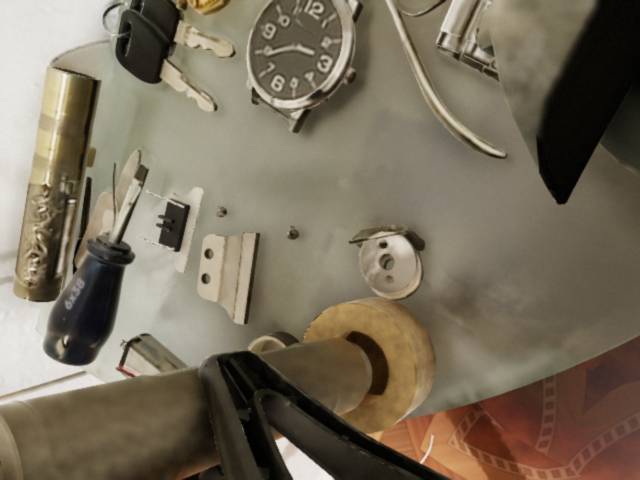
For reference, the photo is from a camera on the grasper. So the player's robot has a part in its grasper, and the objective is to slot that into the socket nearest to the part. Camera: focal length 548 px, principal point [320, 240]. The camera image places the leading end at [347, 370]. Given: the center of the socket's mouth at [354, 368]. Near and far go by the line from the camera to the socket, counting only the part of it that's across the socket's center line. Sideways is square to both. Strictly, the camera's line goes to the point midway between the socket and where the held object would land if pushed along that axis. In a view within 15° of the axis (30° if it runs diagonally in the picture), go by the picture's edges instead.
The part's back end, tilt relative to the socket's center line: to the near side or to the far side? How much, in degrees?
4.3° to the far side
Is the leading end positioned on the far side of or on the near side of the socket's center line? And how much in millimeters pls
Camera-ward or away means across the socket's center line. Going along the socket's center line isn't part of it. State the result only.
1.9 mm to the far side
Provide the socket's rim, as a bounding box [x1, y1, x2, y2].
[321, 330, 388, 406]
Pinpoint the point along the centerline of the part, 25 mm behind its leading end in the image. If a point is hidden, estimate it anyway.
[298, 385]
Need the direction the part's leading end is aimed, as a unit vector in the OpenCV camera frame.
[0.59, 0.02, 0.81]
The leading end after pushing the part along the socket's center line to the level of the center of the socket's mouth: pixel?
[349, 370]
